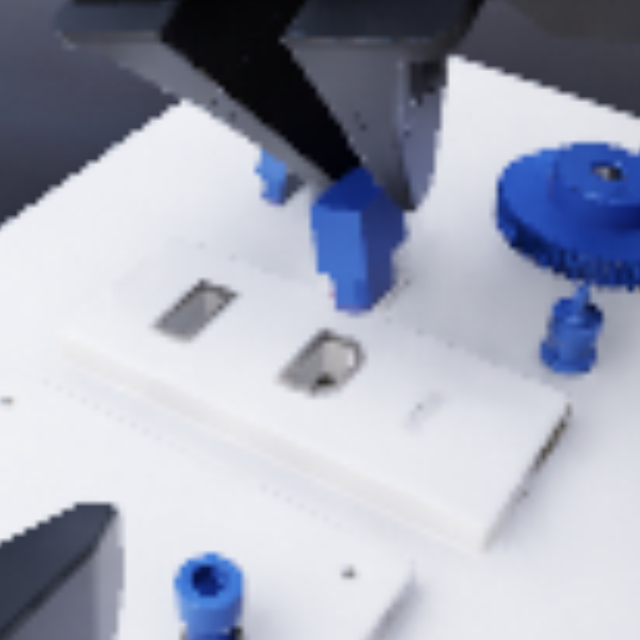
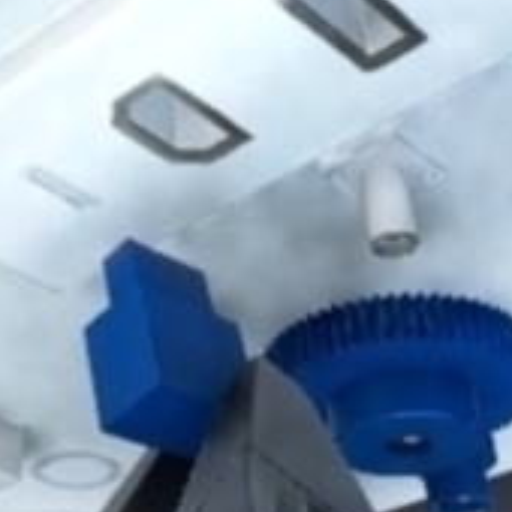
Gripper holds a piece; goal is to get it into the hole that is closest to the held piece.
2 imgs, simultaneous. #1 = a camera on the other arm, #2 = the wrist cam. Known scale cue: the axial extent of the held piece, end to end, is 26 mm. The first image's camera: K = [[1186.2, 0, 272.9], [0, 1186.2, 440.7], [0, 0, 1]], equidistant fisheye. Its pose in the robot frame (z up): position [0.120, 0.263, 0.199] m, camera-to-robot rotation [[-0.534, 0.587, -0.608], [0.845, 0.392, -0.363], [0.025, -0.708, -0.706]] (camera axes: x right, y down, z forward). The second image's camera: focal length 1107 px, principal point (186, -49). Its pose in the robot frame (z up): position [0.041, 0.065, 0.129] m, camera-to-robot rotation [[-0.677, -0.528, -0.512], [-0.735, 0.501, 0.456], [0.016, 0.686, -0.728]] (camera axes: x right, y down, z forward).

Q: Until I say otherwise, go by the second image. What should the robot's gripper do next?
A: Tilt the piece's tail end 11 degrees left and 7 degrees to the far side, pivoting on its leading end. Move the piece 4 mm right and 7 mm to the near side. Then slide it straight in.

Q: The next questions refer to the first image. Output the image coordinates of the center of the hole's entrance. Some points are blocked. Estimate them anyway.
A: (325, 364)

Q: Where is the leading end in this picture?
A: (367, 296)

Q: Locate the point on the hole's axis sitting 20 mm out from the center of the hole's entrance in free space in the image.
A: (329, 298)

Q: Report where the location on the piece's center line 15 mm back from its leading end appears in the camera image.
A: (361, 236)

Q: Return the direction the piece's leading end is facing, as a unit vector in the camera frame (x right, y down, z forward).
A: [0.14, 0.81, 0.58]

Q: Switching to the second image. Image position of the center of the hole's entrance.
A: (174, 126)

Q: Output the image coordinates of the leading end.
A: (149, 270)

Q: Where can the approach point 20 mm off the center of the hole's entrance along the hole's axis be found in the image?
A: (176, 230)

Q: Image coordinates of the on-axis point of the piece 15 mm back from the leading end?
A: (168, 353)

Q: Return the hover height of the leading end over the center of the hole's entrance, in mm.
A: 22

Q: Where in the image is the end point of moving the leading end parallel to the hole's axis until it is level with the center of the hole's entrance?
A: (150, 153)

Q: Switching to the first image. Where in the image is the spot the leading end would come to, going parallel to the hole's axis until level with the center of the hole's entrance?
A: (360, 371)

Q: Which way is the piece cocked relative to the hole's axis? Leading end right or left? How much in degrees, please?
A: 10 degrees right

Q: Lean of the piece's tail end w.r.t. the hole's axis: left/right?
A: Left

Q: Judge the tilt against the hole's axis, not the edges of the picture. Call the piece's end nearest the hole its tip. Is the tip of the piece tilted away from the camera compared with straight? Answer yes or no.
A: no
